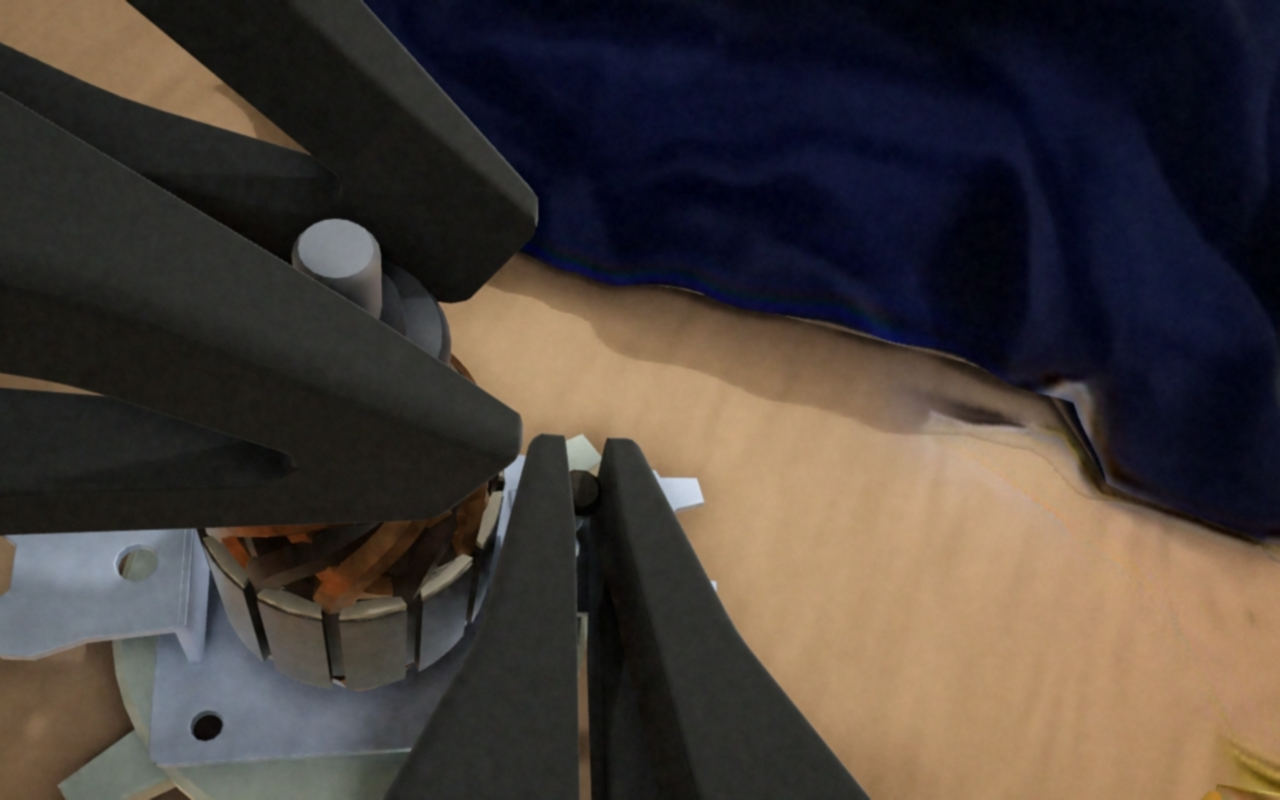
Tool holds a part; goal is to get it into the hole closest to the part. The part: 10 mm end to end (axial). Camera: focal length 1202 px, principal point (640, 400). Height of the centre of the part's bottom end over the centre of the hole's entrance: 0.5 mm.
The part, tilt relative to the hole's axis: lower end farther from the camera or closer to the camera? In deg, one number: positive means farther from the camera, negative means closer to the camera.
2
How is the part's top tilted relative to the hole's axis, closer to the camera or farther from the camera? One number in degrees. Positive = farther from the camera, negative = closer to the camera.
-2
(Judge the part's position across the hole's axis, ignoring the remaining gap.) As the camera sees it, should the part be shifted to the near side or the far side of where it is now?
the near side
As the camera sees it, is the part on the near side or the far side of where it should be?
the far side
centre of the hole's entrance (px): (561, 546)
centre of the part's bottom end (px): (569, 523)
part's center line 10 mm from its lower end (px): (580, 488)
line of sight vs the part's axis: 23°
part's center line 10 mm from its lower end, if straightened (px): (580, 485)
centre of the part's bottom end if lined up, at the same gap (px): (561, 544)
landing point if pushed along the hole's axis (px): (568, 525)
